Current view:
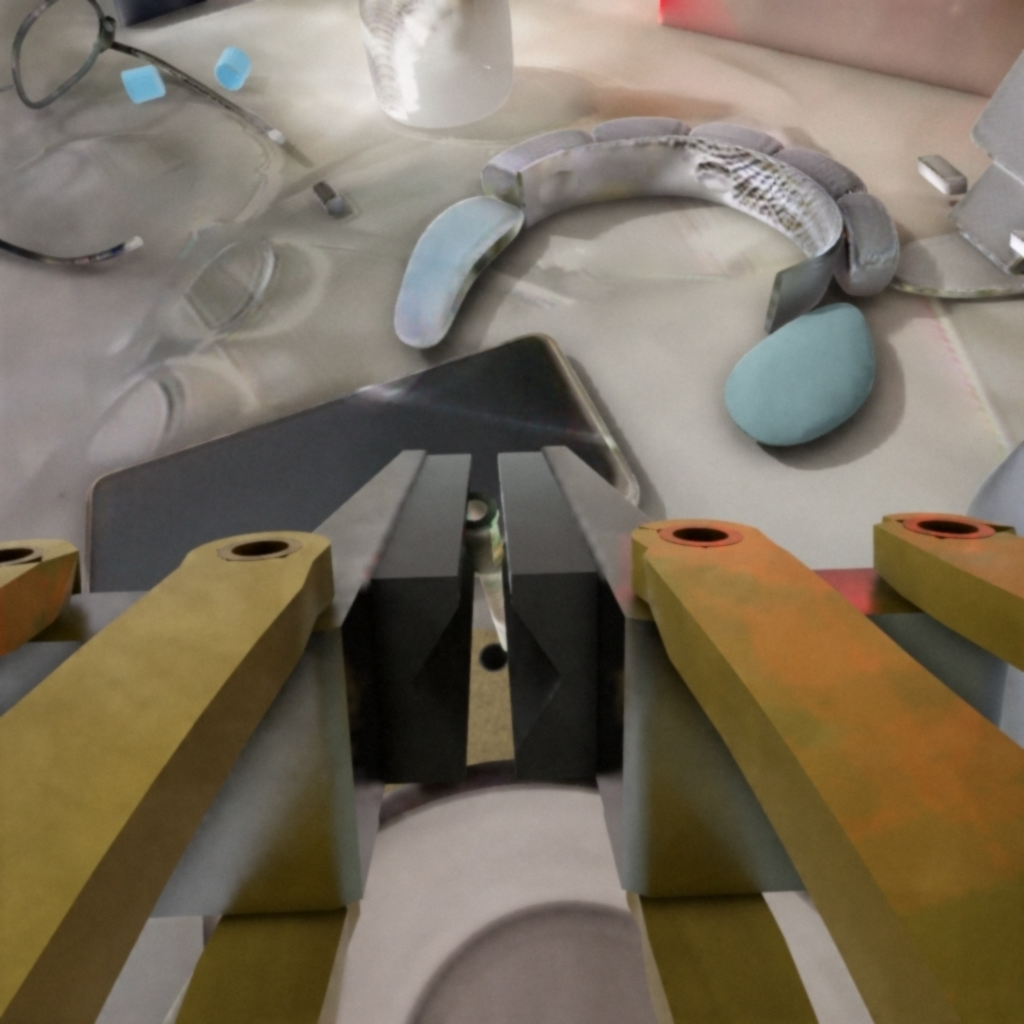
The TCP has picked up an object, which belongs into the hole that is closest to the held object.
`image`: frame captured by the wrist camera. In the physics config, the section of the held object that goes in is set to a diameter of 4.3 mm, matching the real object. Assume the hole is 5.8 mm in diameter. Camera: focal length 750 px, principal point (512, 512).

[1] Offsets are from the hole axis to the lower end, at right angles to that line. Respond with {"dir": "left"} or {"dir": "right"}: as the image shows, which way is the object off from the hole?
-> {"dir": "right"}
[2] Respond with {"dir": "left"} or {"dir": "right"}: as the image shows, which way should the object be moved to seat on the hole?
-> {"dir": "left"}
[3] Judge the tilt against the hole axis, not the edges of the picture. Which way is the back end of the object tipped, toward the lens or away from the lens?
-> Away from the lens
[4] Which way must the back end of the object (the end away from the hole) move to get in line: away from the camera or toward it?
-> Toward it
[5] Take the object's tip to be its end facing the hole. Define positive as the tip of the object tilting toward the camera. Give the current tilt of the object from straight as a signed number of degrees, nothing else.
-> 2
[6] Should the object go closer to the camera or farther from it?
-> Farther
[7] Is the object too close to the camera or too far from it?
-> Too close
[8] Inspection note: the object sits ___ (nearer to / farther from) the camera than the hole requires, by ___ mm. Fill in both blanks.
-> Nearer to, 2.5 mm
